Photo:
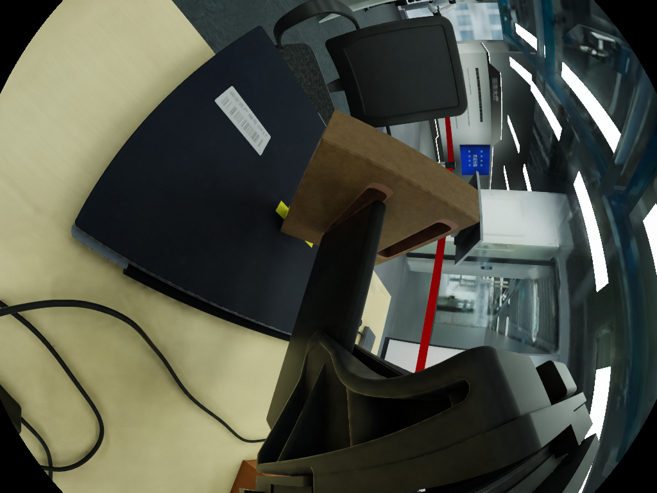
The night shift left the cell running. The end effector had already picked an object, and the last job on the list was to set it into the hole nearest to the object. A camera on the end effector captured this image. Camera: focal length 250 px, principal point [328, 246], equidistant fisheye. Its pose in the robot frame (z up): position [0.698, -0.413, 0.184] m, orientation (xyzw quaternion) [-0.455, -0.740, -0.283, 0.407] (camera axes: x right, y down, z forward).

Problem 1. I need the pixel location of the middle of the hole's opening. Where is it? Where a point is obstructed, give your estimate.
[350, 217]

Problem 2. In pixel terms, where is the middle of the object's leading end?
[349, 220]

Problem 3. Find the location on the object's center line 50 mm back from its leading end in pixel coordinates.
[330, 287]

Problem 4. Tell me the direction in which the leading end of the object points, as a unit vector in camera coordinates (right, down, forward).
[0.27, -0.90, 0.35]

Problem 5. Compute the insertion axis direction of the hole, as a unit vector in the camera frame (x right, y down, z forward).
[0.26, -0.90, 0.34]

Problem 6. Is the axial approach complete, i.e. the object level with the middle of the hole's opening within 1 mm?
yes

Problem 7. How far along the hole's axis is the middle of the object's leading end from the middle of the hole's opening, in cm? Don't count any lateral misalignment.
0.06 cm

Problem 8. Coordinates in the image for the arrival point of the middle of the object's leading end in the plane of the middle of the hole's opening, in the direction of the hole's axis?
[350, 219]

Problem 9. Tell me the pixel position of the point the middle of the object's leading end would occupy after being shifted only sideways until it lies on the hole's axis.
[349, 218]

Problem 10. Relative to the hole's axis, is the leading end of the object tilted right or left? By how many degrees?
right, 1°

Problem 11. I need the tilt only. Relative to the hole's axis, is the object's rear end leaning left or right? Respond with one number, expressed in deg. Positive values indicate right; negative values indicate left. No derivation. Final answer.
-1

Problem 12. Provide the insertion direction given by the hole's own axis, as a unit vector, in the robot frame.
[-1.00, 0.00, 0.00]

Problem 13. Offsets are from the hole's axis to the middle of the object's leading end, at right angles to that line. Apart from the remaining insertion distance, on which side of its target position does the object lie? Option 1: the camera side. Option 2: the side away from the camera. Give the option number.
2

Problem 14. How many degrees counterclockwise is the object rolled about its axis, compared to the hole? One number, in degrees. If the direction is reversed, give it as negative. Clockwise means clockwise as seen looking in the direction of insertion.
-5

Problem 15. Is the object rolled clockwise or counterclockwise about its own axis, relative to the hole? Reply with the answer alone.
clockwise

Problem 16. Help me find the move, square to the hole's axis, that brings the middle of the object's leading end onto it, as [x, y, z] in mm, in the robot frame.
[0.0, -2.8, 1.2]
